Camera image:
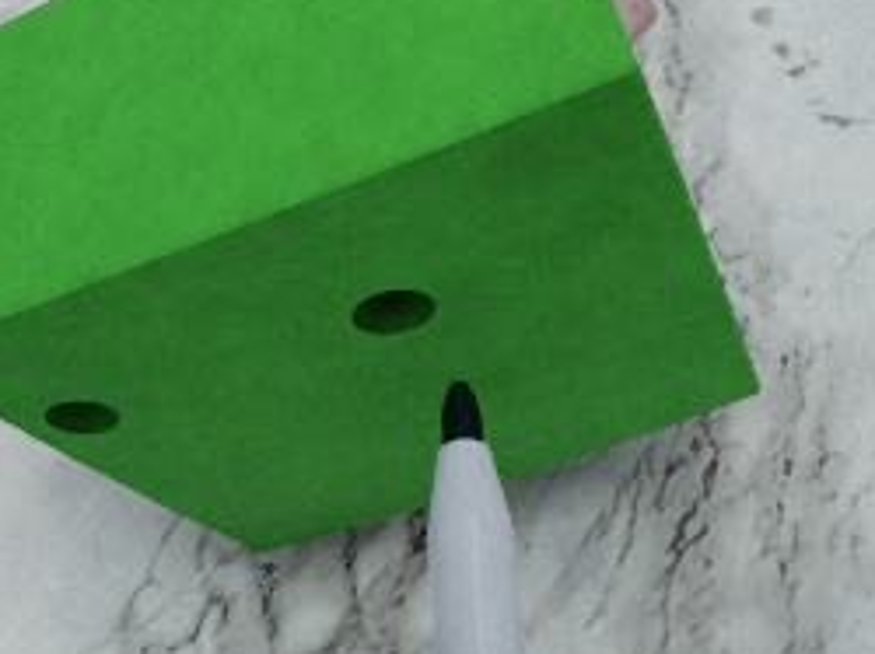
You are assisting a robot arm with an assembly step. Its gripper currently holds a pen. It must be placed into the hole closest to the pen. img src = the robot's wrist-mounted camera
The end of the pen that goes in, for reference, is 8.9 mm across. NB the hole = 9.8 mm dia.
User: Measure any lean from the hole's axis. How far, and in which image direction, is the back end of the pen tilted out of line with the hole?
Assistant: 7° to the left

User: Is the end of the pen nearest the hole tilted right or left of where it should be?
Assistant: right

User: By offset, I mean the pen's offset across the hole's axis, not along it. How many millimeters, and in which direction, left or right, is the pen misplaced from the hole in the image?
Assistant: 6 mm, right

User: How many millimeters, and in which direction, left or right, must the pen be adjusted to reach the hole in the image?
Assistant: 6 mm, left

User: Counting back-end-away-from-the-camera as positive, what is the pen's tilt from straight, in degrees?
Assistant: -4 degrees

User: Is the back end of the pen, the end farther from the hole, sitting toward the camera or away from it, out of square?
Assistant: Toward the camera

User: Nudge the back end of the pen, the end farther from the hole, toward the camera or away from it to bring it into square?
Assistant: Away from it

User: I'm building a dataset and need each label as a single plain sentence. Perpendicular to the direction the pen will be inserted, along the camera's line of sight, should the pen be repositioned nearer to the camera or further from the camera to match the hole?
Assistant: It should be repositioned nearer to the camera.
